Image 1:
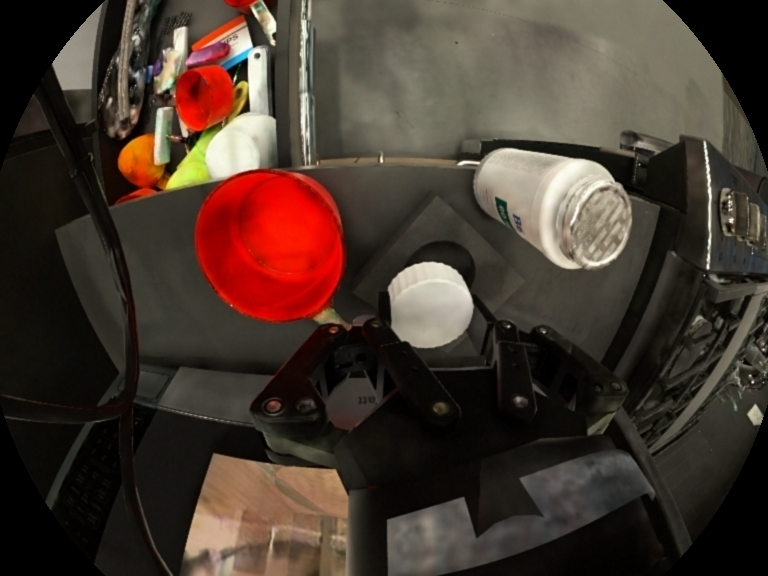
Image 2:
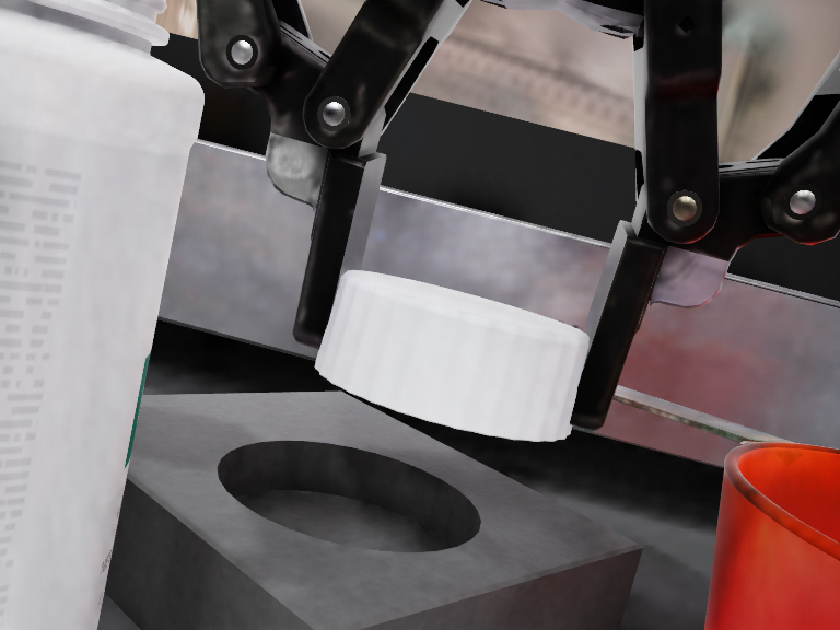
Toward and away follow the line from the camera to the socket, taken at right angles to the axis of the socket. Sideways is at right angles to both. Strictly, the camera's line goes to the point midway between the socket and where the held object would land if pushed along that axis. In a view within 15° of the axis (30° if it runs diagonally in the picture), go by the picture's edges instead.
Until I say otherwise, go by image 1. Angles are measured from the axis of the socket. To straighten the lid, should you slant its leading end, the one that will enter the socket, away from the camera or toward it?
away
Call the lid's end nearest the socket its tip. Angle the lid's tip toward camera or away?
away
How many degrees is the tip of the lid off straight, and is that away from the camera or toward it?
2.3°, toward the camera
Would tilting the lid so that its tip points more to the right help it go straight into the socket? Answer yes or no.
no
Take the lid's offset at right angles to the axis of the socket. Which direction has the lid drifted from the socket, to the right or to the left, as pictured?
It has drifted to the left.
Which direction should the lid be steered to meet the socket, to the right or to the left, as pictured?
It should be steered to the right.
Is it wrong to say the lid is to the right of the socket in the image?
Yes
